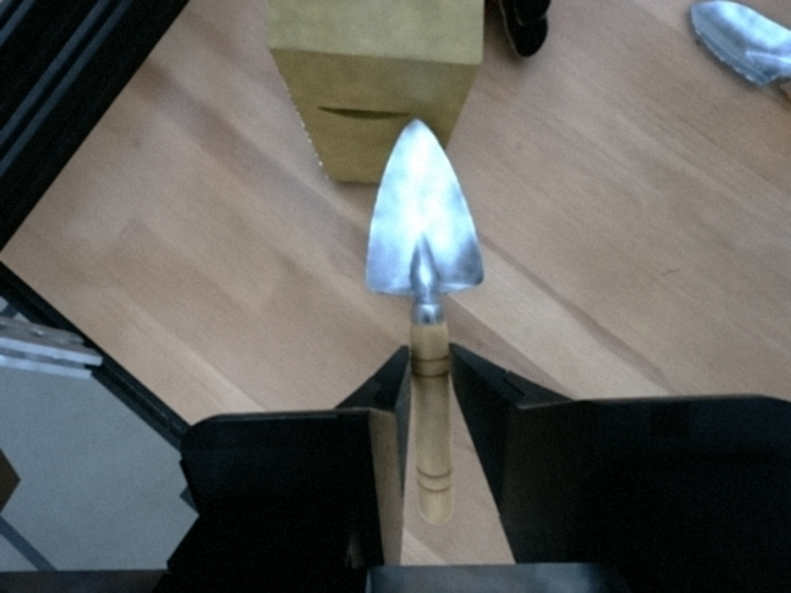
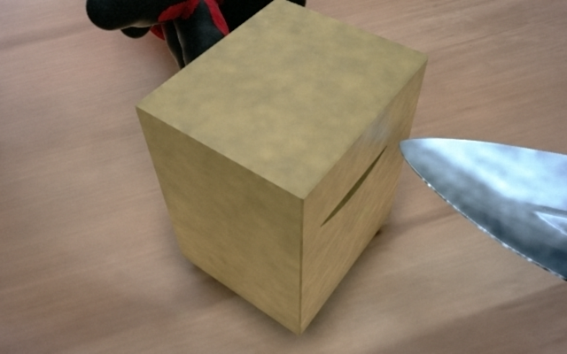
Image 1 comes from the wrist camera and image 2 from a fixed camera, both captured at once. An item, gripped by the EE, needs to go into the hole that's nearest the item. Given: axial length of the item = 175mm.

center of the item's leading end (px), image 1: (415,118)
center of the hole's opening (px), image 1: (364,114)
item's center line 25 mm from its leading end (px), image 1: (418,180)
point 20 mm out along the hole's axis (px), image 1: (363,160)
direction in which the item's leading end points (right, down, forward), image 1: [-0.06, -1.00, -0.07]
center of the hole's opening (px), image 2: (355,188)
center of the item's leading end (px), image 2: (399,143)
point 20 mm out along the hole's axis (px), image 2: (413,218)
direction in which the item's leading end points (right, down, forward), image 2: [-0.86, -0.44, 0.27]
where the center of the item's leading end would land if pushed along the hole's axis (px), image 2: (390,139)
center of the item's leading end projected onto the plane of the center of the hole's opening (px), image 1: (416,111)
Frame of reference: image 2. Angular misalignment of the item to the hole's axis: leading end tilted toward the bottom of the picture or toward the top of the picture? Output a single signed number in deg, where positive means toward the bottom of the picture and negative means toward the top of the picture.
+1
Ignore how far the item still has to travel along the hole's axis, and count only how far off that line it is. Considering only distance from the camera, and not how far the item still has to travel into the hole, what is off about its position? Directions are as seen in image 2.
It is too far from the camera
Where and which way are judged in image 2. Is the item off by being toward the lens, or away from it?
Away from the lens, 11.2 mm.
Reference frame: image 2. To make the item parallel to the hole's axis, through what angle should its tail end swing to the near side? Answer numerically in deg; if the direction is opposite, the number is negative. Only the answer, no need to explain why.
+7
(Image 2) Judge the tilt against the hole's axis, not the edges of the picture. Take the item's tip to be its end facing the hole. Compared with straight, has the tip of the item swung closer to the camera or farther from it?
closer
